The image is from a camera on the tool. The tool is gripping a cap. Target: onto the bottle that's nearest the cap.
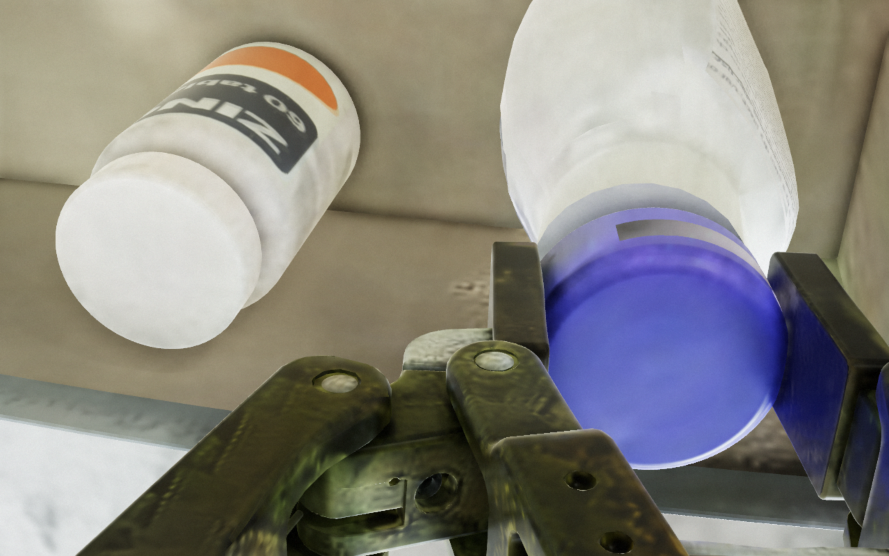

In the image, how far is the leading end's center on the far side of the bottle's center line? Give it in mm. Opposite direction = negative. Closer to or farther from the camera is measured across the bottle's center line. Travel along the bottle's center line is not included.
3
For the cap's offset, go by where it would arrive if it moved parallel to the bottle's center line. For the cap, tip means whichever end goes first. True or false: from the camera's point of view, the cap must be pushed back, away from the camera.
False
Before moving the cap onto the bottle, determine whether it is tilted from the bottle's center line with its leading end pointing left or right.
left
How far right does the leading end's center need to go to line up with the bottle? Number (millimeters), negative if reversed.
-1
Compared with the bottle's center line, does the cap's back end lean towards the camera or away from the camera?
towards
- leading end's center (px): [642, 315]
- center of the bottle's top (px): [639, 281]
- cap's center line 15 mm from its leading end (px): [655, 363]
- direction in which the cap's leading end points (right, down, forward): [0.04, -0.45, 0.89]
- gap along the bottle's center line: 6 mm
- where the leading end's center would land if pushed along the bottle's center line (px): [643, 297]
